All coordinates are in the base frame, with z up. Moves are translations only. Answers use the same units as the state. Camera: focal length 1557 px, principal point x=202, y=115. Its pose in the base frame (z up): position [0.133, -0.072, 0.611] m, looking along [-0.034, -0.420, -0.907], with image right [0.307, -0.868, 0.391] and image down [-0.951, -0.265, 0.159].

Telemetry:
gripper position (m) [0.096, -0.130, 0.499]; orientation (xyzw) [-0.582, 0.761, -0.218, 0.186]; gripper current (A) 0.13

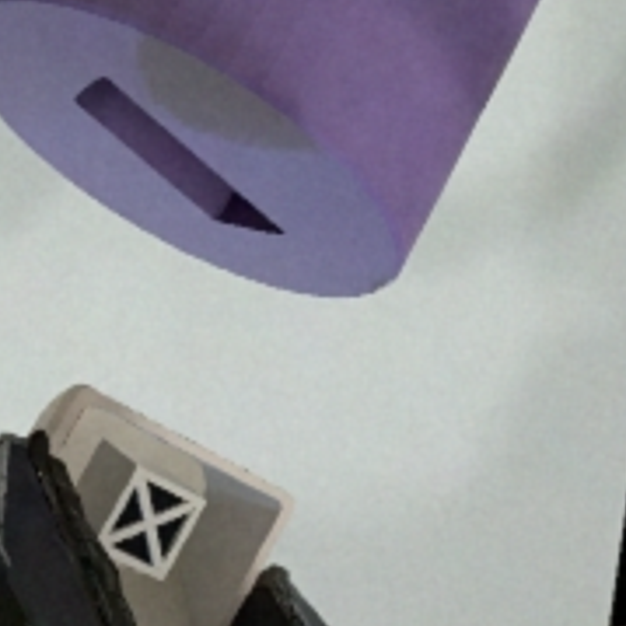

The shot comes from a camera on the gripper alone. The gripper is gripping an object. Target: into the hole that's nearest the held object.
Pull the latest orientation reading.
[-0.582, 0.761, -0.218, 0.186]
